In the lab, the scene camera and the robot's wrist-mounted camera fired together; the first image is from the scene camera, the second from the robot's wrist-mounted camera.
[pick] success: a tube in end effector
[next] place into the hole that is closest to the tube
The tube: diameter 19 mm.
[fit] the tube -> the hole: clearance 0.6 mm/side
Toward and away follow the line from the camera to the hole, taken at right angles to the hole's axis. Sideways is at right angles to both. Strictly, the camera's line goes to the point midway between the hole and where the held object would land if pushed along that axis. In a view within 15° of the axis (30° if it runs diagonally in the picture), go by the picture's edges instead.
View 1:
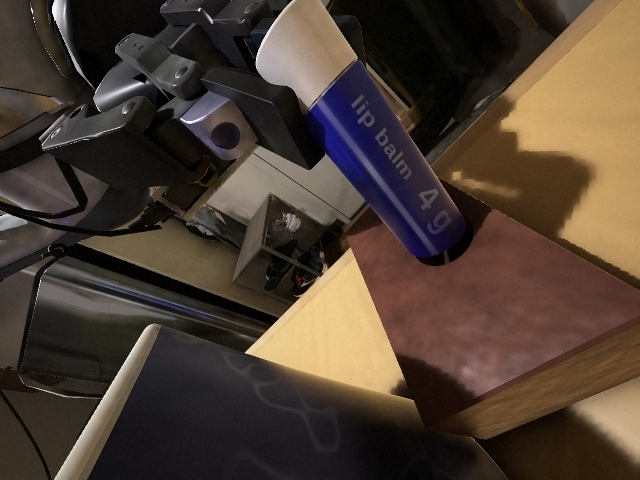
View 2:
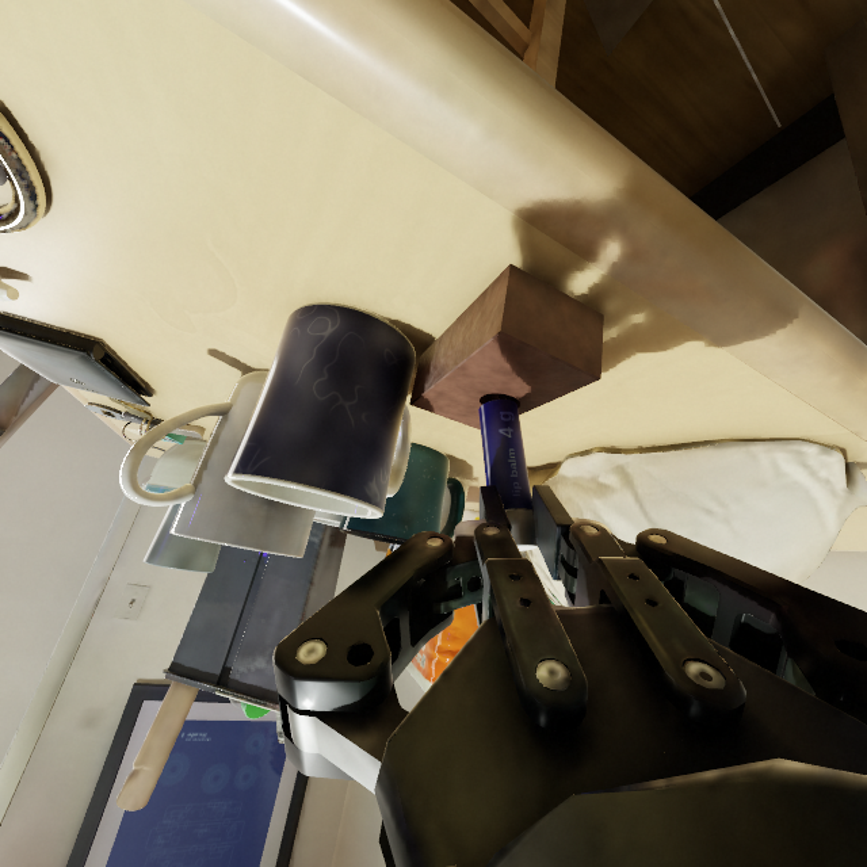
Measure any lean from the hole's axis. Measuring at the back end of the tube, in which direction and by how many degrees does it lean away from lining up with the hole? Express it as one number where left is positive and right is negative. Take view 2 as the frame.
-13°

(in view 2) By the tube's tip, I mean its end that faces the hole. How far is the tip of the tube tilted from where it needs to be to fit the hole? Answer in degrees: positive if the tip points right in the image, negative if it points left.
-13°

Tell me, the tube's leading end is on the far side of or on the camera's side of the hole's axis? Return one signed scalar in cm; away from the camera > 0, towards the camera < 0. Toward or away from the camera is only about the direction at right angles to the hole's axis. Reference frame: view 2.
-0.01

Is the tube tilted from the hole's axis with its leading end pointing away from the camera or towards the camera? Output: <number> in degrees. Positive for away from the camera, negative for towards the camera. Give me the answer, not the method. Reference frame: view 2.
3

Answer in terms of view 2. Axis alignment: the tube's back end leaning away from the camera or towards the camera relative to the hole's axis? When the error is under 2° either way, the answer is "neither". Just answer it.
towards

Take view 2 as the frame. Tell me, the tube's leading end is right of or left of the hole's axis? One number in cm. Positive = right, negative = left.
-0.06

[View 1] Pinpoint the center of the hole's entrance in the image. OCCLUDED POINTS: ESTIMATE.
[440, 237]

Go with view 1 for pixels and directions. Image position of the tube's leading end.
[434, 235]

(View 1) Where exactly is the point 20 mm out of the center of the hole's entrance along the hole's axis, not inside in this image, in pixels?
[402, 206]

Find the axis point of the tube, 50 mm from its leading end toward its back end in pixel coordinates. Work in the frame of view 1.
[333, 100]

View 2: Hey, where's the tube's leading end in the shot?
[497, 407]

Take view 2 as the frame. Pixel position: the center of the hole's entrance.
[499, 402]

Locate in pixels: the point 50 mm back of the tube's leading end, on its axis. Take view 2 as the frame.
[510, 508]

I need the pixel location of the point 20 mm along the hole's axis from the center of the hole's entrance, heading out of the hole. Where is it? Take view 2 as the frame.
[494, 440]

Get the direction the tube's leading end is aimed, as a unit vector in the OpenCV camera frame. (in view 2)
[-0.05, -0.91, 0.40]

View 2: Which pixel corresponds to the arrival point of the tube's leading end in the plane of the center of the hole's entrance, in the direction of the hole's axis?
[498, 402]

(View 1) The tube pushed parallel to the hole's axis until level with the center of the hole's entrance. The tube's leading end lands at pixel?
[439, 239]
